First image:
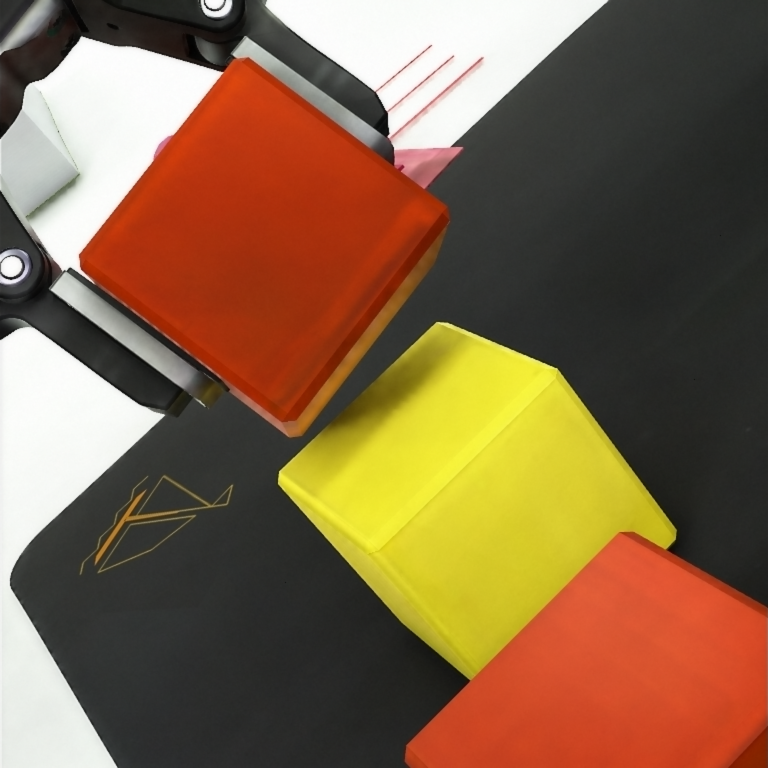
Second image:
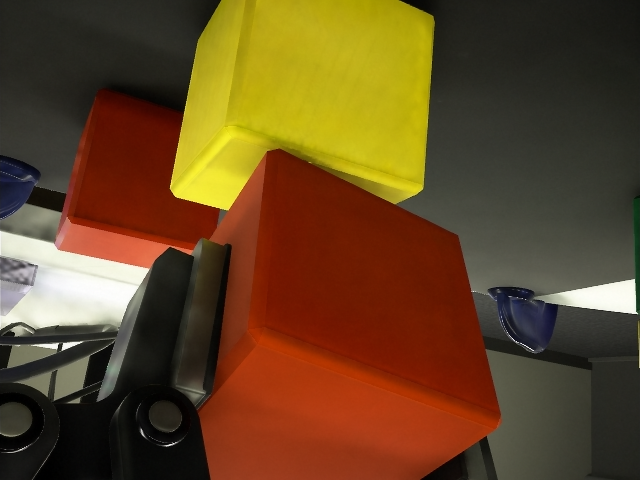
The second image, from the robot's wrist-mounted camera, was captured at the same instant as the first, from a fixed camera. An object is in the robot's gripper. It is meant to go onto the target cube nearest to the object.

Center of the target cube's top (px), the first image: [405, 422]
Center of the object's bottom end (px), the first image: [370, 335]
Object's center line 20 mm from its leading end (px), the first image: [290, 274]
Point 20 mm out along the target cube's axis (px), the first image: [346, 351]
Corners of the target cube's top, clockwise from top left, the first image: [273, 473], [438, 316], [553, 365], [365, 547]
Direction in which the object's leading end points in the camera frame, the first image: [0.80, 0.60, -0.03]
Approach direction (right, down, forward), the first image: [0.57, 0.70, 0.44]
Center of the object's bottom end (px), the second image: [315, 258]
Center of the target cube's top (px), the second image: [287, 195]
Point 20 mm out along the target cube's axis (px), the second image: [277, 273]
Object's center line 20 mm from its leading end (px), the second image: [314, 324]
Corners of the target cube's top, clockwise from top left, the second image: [228, 134], [424, 194], [328, 237], [169, 196]
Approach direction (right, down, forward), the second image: [0.11, -0.95, 0.28]
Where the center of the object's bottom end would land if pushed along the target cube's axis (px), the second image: [322, 196]
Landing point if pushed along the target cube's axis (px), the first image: [416, 392]
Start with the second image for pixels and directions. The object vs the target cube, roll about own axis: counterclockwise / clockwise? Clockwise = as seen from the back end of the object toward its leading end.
Clockwise
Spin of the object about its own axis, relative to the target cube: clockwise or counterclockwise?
Clockwise
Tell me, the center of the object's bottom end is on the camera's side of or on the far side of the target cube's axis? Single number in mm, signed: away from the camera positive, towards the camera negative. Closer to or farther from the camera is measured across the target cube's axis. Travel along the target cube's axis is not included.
-2.8
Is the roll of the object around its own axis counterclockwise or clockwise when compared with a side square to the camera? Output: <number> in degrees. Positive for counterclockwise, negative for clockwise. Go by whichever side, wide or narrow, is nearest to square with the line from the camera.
-30
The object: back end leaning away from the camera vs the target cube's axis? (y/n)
No
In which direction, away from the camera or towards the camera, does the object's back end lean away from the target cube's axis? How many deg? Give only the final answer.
31° towards
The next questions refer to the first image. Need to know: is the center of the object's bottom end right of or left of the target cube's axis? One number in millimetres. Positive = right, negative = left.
5.5
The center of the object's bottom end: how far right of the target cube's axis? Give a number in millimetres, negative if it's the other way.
5.5
